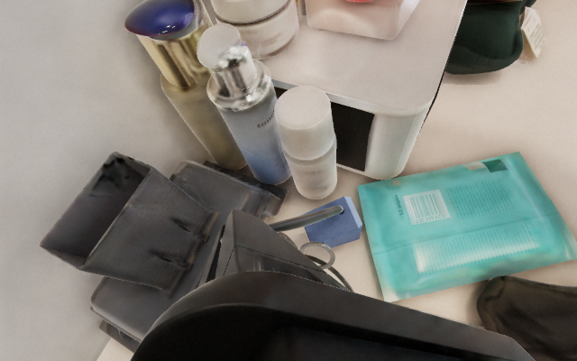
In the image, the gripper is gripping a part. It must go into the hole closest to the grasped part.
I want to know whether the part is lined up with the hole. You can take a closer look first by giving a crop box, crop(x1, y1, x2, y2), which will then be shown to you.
crop(290, 160, 390, 260)
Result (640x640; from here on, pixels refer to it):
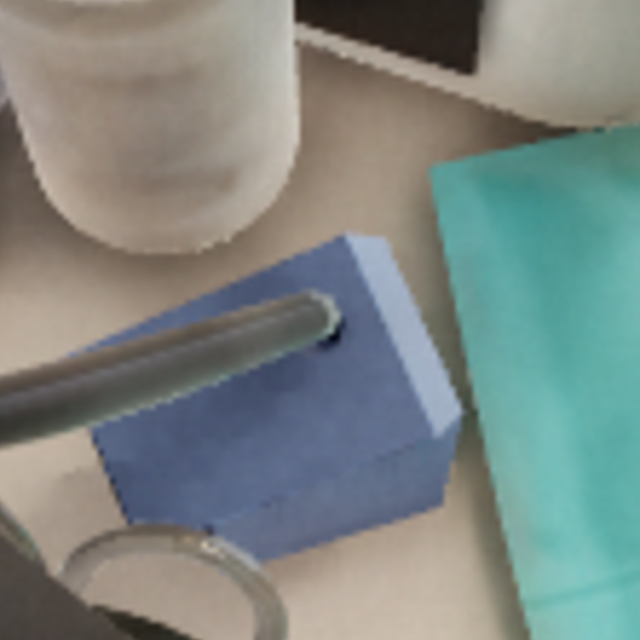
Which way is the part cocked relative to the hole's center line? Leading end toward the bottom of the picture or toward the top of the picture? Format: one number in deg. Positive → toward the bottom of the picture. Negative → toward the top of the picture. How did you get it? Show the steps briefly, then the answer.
Leading end at [312, 315]
50 mm back along its center line: [88, 378]
If it were straight, that would be at [210, 333]
The difference has a component of 47.7 px toward the bottom of the picture
At about 13.46 px/mm, that's 47.7 / 13.46 = 3.5 mm
Its tail end leans asin(3.5 / 50) = 4° that way, so its leading end points toward the top of the picture
Answer: -4
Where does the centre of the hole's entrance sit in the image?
[310, 323]
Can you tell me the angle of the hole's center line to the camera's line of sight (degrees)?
9
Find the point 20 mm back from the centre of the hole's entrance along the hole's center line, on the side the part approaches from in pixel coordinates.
[278, 329]
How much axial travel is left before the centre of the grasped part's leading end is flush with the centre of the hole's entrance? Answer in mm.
Can't tell exactly when looking along the axis: probably 0 to 14 mm. A look from the side would settle it.
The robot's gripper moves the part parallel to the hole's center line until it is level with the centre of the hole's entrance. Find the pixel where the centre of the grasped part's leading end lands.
[324, 313]
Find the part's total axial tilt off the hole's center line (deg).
12
